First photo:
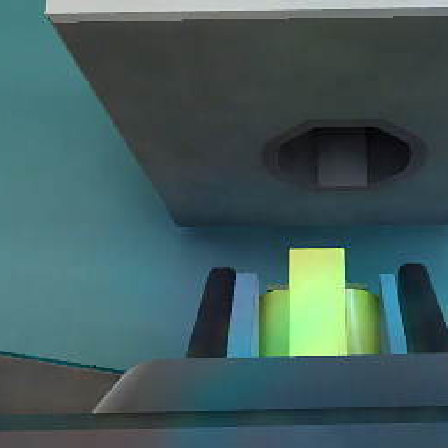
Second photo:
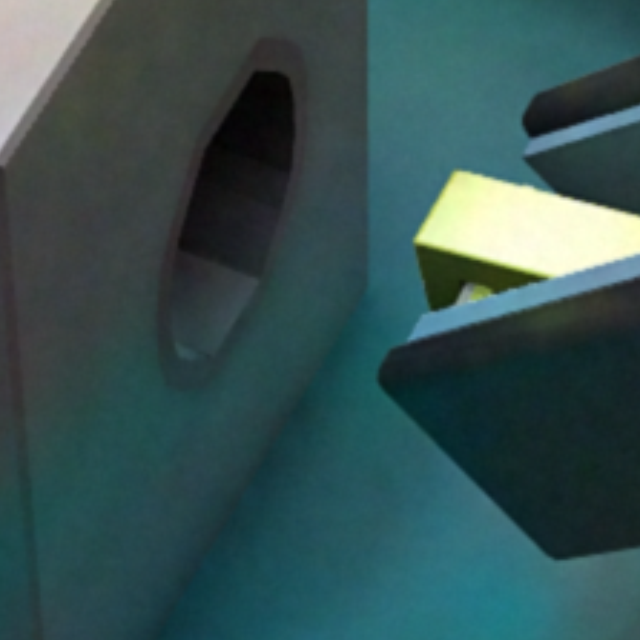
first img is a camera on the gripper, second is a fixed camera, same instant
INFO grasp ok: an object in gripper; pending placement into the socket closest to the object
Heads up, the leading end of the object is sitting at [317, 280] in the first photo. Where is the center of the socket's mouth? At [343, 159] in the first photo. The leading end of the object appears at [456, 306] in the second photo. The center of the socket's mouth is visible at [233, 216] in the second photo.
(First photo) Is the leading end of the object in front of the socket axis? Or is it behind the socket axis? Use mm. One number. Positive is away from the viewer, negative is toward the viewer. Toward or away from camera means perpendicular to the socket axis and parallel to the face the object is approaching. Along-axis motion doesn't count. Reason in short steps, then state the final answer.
The first photo: leading end at [317, 280], socket at [343, 159]
The second photo: leading end at [456, 306], socket at [233, 216]
Let g be the gap along the axis, d the offset away from the first photo's camera, and s the offset to the right in the first photo
s ≈ -4.3 mm
In the first photo it looks 18.7 mm out along the axis: 0.94 g + 0.34 d + 0.01 s = 18.7
In the second photo it looks 0.2 mm across the axis (down is positive): 0.54 d - 0.84 s = 0.2
Solving: g = 22.2 mm, d = -6.3 mm
Answer: -6.3
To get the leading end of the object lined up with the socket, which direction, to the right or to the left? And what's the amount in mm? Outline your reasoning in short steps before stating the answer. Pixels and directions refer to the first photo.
Leading end at [317, 280], socket at [343, 159]
Gap along the axis ≈ 22.2 mm
Pushed straight in, it lands at [317, 146]
Its miss has a component of 26.3 px to the left
Scale that way ≈ 6.07 px/mm
Offset = 26.3 / 6.07 = 4.3 mm
Answer: Right, 4.3 mm
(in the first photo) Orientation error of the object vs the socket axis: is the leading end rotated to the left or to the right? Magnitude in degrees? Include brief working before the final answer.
Leading end at [317, 280]
10 mm back along its center line: [318, 341]
If it were straight, that would be at [318, 344]
The difference has a component of 0.7 px to the right
At about 6.59 px/mm, that's 0.7 / 6.59 = 0.1 mm
Its back end leans asin(0.1 / 10) = 1° that way, so its leading end points to the left
Answer: Left, 1°
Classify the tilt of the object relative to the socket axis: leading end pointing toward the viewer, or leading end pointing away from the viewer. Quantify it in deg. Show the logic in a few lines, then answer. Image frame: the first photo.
Leading end at [317, 280]
10 mm back along its center line: [318, 341]
If it were straight, that would be at [318, 344]
The difference has a component of 1.7 px toward the viewer
At about 0.94 px/mm, that's 1.7 / 0.94 = 1.8 mm
Its back end leans asin(1.8 / 10) = 10° that way, so its leading end points away from the viewer
Answer: Away, 10°
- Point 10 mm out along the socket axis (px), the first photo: [344, 216]
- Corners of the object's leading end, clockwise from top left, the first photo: [288, 247], [344, 246], [342, 308], [295, 309]
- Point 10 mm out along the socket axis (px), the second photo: [343, 259]
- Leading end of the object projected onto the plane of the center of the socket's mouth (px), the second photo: [207, 209]
